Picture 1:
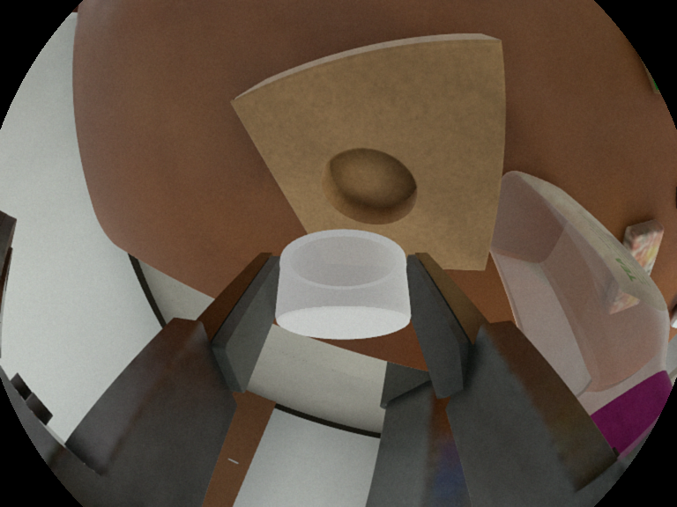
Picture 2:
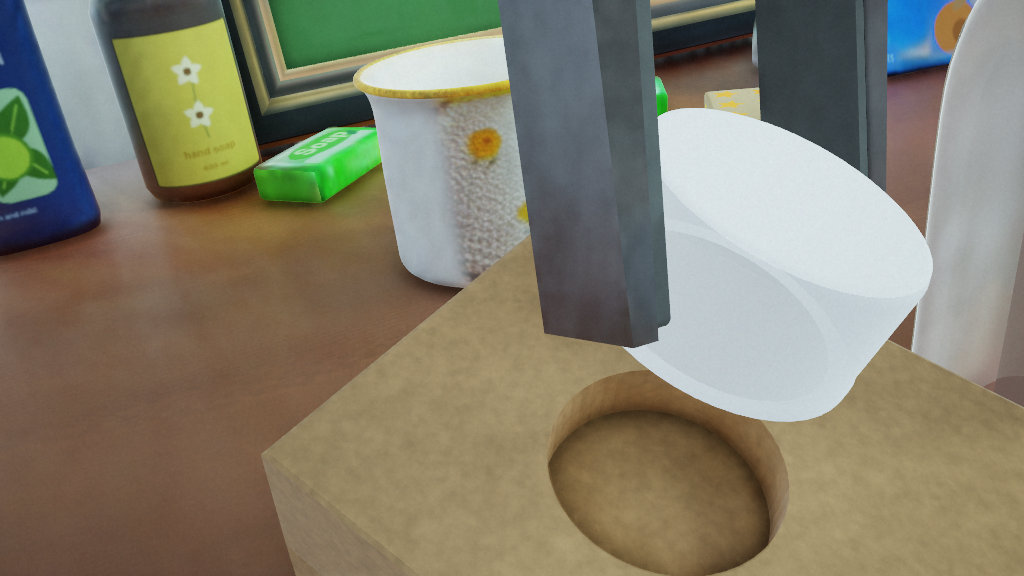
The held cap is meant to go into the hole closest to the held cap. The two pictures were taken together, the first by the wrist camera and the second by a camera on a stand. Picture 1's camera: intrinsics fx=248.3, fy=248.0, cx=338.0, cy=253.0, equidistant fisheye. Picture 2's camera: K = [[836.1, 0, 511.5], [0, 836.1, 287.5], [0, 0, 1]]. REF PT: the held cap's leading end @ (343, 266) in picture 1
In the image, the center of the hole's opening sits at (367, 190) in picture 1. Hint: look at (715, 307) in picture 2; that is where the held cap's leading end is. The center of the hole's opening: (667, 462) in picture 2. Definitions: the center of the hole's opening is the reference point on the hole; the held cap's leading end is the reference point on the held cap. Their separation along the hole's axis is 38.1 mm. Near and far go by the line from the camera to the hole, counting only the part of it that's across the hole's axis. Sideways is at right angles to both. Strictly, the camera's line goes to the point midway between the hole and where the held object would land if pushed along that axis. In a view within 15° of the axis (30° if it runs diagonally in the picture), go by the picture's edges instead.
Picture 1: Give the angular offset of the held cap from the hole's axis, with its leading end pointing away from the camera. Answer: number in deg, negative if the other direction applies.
-2

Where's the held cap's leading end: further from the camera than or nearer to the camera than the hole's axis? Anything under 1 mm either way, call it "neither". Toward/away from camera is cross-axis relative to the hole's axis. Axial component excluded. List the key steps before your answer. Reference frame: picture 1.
Picture 1: leading end at (343, 266), hole at (367, 190)
Picture 2: leading end at (715, 307), hole at (667, 462)
Let g be the gap along the axis, d the offset away from picture 1's camera, and s the offset to the right in picture 1
s ≈ -0.1 mm
In picture 1 it looks 25.1 mm out along the axis: 0.66 g + 0.75 d = 25.1
In picture 2 it looks 22.3 mm out along the axis: 0.59 g - 0.56 d + 0.58 s = 22.3
Solving: g = 38.0 mm, d = 0.1 mm
So: neither

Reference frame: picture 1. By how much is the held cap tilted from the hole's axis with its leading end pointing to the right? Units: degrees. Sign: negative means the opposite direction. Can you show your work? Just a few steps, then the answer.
Leading end at (343, 266)
20 mm back along its center line: (343, 326)
If it were straight, that would be at (324, 322)
The difference has a component of 19.4 px to the right
At about 3.47 px/mm, that's 19.4 / 3.47 = 5.6 mm
Its back end leans asin(5.6 / 20) = 16° that way, so its leading end points to the left
So: -16

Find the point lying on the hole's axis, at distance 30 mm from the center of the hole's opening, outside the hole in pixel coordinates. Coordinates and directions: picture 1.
(349, 246)

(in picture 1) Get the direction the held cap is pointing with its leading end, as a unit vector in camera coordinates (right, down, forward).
[0.01, -0.86, 0.50]

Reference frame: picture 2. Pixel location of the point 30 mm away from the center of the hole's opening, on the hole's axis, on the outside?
(703, 345)

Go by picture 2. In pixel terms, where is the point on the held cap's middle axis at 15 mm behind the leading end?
(769, 222)

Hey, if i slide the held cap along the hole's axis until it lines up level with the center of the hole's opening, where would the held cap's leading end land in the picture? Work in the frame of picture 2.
(666, 463)

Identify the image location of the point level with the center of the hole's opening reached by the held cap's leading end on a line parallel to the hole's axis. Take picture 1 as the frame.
(367, 190)

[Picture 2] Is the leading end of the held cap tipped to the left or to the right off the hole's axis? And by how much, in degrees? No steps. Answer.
13° left

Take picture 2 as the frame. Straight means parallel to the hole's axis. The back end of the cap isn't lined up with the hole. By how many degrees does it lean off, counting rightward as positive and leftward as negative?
+13°
